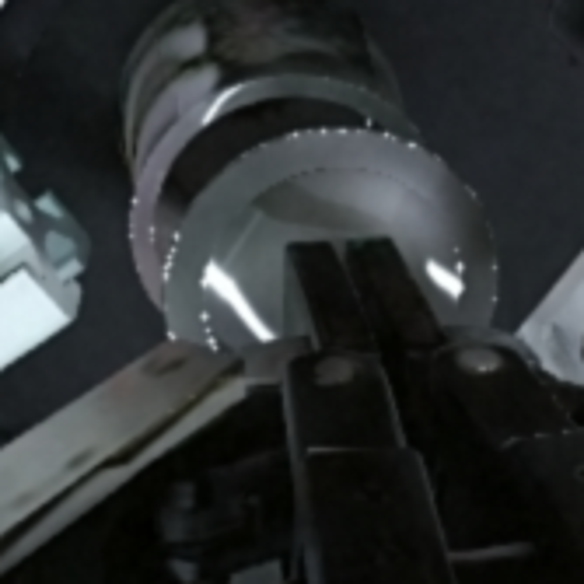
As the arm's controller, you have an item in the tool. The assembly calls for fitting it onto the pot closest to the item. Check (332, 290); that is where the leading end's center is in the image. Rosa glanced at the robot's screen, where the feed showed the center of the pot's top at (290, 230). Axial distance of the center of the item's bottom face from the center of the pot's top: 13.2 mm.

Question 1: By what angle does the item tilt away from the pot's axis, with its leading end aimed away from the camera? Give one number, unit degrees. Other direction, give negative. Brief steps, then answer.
If it were straight, the item would be seen about 28° from end-on
It's seen about 24° from end-on
Its back end leans 28 - 24 = 4° closer to the camera, so its leading end points farther from the camera
=> 4
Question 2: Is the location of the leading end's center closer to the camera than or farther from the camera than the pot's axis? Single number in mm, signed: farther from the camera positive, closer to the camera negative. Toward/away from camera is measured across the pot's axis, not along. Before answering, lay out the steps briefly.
Leading end at (332, 290), pot at (290, 230)
Gap along the axis ≈ 13.2 mm
Pushed straight on, it lands at (322, 256)
Its miss has a component of 33.6 px farther from the camera
Scale that way ≈ 5.26 px/mm
Offset = 33.6 / 5.26 = 6.4 mm
=> 6.4
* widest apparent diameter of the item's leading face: 336 px
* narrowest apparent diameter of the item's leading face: 307 px
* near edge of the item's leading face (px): (289, 130)
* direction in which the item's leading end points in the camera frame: [0.08, -0.34, 0.94]
